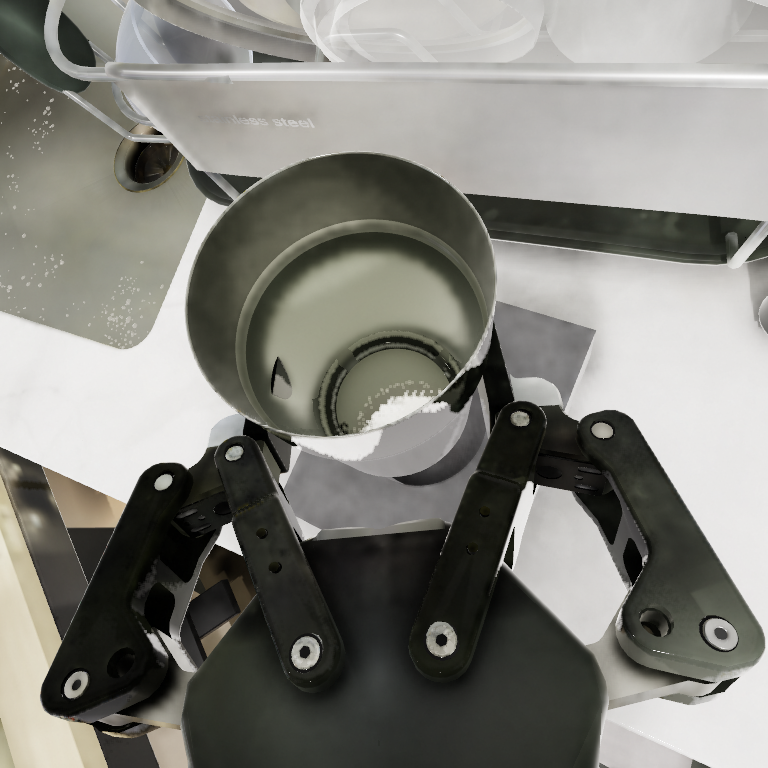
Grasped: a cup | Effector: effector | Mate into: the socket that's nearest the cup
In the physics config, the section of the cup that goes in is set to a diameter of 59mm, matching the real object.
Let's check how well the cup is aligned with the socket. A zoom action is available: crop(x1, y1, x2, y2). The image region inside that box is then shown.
crop(140, 180, 520, 560)
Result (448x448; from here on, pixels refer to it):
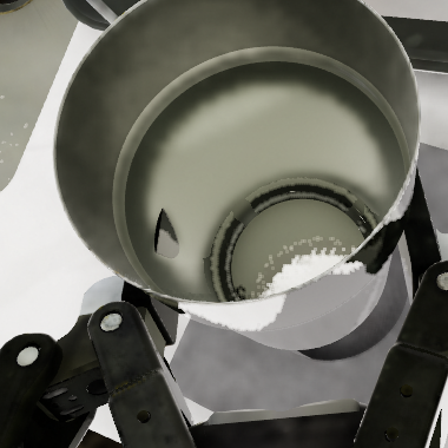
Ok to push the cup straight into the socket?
No. Swing the cup's rear end 8 degrees left and 3 degrees down in the image, pivoting on its leading end. Shift the cup 2.5 mm right and 0.8 mm up in the image. Then push it straight in.
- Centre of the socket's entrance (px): (328, 278)
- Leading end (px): (299, 264)
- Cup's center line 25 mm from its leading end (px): (288, 241)
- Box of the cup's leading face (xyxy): [221, 189, 381, 345]
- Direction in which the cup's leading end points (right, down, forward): [0.15, 0.30, 0.94]
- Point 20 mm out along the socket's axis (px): (314, 267)
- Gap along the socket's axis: 29.8 mm
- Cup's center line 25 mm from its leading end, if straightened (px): (276, 246)
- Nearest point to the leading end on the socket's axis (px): (307, 261)
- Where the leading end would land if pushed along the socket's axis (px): (321, 281)
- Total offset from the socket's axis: 2.6 mm
